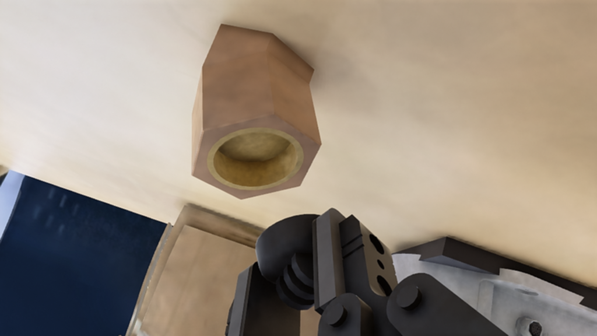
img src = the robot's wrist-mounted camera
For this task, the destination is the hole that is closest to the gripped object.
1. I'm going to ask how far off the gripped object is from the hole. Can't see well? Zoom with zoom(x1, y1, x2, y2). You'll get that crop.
zoom(130, 50, 400, 320)
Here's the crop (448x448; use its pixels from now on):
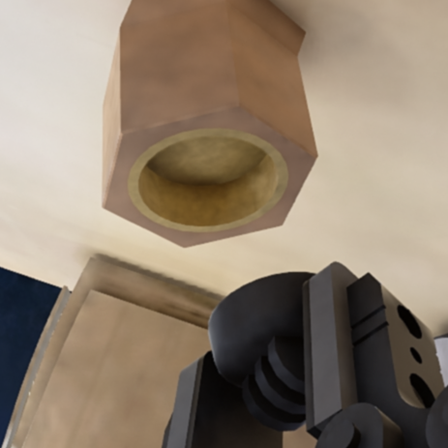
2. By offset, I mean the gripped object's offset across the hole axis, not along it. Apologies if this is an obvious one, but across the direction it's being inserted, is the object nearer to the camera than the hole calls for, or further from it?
nearer
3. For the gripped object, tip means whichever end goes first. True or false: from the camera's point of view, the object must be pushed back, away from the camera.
True
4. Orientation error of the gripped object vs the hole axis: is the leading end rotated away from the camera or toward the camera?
away
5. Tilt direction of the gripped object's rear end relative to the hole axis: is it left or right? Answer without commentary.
right
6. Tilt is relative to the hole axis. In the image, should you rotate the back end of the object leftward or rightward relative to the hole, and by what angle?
Leftward, 7°
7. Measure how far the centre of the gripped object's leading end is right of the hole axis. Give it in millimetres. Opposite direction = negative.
10.5
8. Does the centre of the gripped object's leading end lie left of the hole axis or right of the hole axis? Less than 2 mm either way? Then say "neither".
right
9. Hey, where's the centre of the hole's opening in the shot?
[209, 184]
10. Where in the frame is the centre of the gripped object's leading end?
[275, 313]
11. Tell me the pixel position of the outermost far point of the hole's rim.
[215, 225]
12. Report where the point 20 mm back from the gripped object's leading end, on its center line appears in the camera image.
[302, 405]
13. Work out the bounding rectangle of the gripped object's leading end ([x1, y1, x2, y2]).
[207, 269, 343, 352]
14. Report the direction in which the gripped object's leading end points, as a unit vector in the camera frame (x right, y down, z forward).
[-0.24, -0.73, 0.64]
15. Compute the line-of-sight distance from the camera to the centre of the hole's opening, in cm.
18.2 cm
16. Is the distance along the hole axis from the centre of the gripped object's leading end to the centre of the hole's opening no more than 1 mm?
no
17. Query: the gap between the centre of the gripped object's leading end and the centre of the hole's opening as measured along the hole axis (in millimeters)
35.7 mm
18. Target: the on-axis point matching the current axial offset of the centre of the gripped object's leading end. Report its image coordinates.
[222, 324]
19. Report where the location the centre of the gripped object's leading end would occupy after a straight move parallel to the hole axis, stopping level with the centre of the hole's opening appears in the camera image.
[255, 172]
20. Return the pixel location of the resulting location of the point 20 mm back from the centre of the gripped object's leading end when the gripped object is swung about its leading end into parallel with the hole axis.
[289, 410]
